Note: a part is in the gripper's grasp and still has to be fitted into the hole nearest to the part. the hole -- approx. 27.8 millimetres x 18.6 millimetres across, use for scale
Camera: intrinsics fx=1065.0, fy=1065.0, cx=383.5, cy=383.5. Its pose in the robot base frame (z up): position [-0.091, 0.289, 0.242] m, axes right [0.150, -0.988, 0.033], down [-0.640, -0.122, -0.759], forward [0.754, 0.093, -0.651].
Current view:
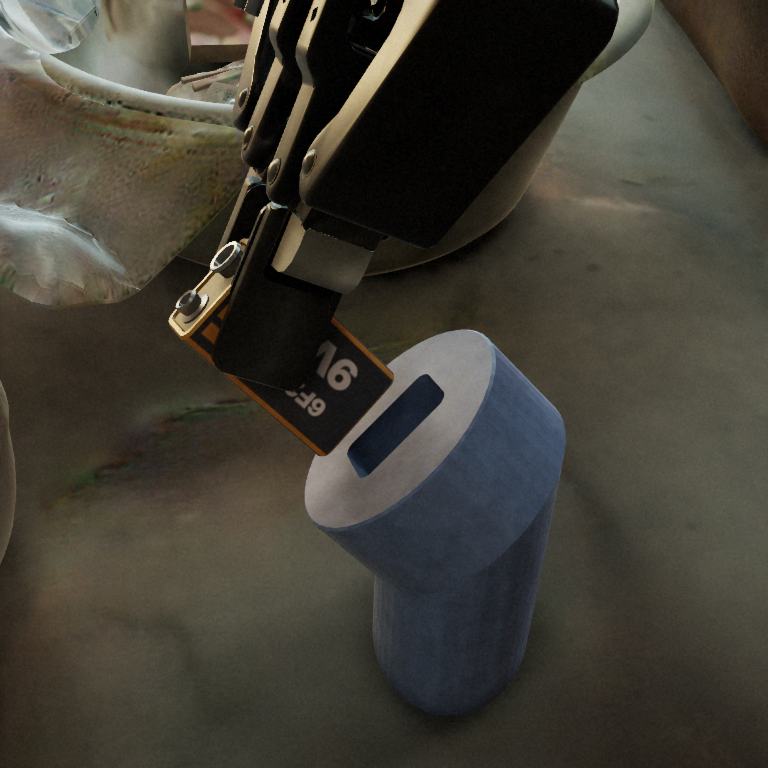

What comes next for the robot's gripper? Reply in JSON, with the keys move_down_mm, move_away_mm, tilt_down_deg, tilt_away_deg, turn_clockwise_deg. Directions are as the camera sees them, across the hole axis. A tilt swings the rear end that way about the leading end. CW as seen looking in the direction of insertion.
{"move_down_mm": -4.4, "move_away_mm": -5.0, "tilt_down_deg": 0, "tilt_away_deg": 6, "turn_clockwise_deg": 7}
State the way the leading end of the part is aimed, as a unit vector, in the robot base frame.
[0.09, -0.65, -0.75]
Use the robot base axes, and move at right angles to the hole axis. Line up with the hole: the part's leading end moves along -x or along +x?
-x
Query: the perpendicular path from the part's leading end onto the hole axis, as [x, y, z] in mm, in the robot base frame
[-1.4, -4.7, 4.5]
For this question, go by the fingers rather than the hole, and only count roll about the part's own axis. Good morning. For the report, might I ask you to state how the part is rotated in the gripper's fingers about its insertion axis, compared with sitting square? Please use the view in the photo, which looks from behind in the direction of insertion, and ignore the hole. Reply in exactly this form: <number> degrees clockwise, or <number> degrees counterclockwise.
8 degrees counterclockwise
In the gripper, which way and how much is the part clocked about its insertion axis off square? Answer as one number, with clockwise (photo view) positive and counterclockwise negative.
-8°
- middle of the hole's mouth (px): (394, 424)
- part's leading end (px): (348, 407)
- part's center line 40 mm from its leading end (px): (229, 300)
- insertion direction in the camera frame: [0.67, 0.63, 0.40]
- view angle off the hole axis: 64°
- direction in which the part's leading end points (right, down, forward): [0.63, 0.60, 0.50]
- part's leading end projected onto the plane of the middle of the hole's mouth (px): (375, 432)
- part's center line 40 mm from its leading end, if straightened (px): (226, 296)
